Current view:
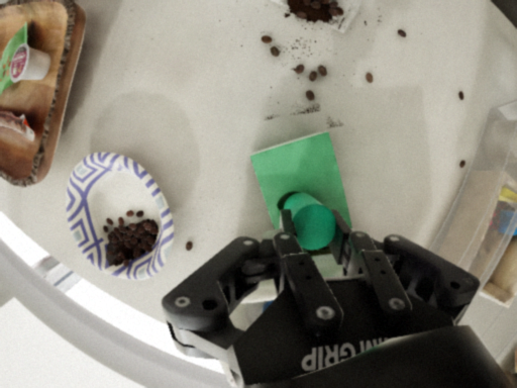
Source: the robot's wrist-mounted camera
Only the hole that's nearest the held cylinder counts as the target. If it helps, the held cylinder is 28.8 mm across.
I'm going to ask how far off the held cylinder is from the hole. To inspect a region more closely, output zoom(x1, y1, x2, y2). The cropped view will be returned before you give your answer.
zoom(230, 180, 340, 290)
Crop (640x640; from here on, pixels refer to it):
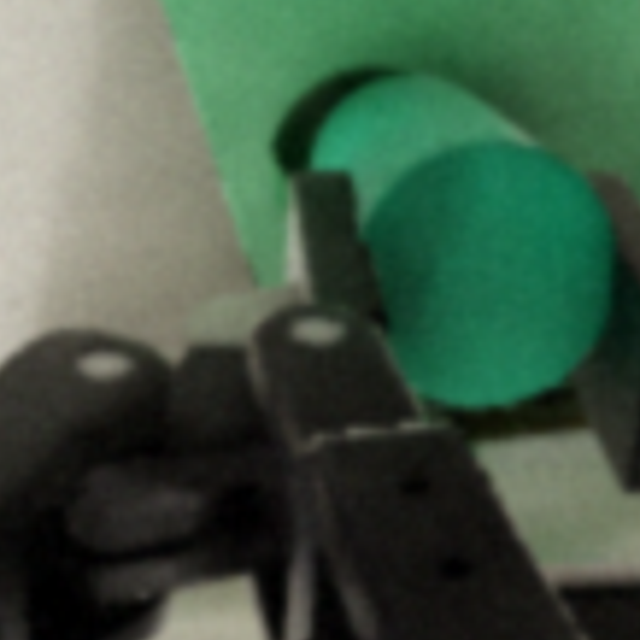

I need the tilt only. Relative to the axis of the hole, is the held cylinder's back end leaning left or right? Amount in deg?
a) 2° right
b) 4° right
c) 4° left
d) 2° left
b

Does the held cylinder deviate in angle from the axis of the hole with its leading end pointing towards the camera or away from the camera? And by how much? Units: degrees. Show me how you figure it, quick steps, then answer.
If it were straight, the held cylinder would be seen about 18° from end-on
It's seen about 13° from end-on
Its back end leans 18 - 13 = 5° towards the camera, so its leading end points away from the camera
Final answer: away, 5°

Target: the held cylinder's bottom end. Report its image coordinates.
[408, 172]

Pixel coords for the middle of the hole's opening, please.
[371, 165]

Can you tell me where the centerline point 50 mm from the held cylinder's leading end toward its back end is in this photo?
[471, 255]

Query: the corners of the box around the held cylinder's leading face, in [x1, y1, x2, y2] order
[309, 74, 505, 269]

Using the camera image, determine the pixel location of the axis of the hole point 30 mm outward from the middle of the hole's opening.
[390, 234]

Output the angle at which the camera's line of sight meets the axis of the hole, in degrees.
18°

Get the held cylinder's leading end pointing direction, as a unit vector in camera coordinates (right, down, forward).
[0.03, -0.12, 0.99]

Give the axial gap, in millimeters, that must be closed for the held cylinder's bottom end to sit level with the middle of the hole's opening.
Hard to tell at this size: probably 0 to 10 mm. A closer look would settle it.

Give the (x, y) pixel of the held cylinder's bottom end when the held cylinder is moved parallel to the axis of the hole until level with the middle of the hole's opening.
[405, 164]

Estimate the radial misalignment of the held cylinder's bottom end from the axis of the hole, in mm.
5.1 mm
